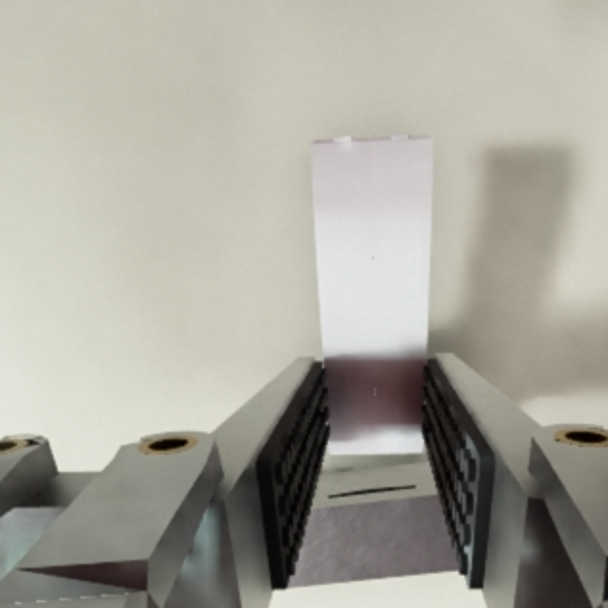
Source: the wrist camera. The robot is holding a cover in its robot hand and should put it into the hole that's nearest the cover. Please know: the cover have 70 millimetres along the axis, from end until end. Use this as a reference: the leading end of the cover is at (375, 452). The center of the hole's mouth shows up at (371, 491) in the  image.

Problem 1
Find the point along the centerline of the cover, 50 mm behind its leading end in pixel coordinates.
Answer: (373, 244)

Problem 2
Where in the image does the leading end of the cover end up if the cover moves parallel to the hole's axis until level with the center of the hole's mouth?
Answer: (381, 496)

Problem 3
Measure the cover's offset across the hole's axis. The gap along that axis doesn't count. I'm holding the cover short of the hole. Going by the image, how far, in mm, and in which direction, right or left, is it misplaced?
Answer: 2.8 mm, right

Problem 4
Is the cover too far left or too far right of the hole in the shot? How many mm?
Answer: Right, 2.8 mm

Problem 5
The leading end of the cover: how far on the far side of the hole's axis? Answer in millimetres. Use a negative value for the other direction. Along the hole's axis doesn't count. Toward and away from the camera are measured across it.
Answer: -6.4

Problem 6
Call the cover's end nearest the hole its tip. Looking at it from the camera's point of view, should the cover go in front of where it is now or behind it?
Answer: behind

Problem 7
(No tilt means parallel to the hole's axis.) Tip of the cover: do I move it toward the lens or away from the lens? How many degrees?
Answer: Toward the lens, 8°

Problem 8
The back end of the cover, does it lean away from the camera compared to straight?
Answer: No

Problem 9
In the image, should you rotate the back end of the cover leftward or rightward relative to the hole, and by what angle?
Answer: Leftward, 6°

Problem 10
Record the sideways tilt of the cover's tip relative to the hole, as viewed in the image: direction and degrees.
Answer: Left, 6°

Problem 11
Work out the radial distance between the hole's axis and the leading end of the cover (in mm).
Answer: 7.0 mm
